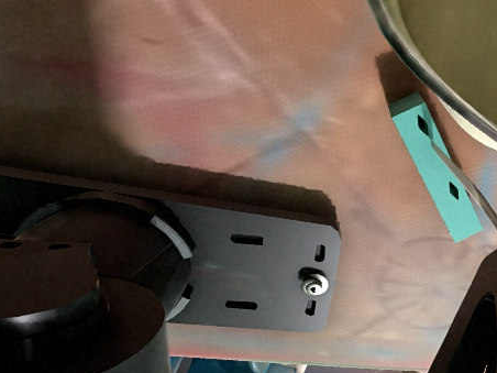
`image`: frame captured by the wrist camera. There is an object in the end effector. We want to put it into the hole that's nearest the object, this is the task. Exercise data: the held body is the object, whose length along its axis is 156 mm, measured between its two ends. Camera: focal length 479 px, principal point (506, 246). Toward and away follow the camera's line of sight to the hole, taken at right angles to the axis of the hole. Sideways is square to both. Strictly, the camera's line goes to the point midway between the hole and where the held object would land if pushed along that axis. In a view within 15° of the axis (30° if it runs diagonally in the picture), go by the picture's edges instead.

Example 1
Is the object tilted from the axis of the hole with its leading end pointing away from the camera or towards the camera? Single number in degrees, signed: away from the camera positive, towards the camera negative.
3
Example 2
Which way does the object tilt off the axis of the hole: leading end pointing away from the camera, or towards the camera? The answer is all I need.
away
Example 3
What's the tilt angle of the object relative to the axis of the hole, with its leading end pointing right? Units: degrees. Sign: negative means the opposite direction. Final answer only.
-2
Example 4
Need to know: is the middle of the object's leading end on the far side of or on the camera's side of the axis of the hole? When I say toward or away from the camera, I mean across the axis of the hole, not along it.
far side
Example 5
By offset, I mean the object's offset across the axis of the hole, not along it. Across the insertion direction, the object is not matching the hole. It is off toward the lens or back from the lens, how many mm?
Back from the lens, 9.7 mm.
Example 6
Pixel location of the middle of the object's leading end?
(433, 145)
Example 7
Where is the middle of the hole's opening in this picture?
(422, 125)
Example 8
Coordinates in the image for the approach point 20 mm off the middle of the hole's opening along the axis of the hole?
(428, 135)
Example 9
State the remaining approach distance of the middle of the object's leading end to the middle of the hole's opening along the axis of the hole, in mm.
Unclear when looking along the axis: probably 0 to 11 mm. A look from the side would settle it.
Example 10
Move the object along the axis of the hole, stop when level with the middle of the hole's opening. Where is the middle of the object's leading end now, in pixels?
(432, 143)
